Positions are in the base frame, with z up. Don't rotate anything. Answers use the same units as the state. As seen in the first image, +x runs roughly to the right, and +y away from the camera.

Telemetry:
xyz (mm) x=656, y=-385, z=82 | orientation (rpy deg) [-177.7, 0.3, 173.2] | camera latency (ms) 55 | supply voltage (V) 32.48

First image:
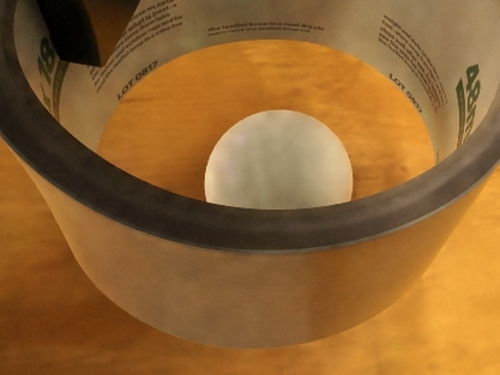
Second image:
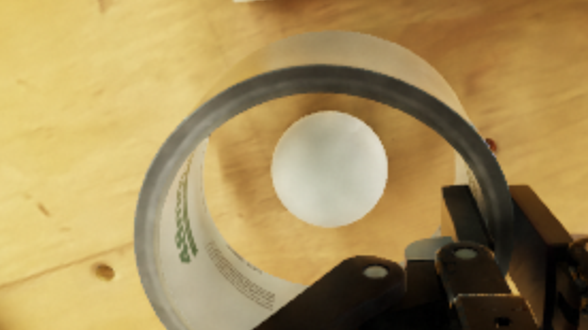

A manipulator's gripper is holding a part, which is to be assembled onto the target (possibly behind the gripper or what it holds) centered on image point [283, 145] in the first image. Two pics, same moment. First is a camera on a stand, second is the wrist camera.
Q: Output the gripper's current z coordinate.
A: 82

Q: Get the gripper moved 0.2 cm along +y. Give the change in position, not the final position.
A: x=0, y=2, z=0
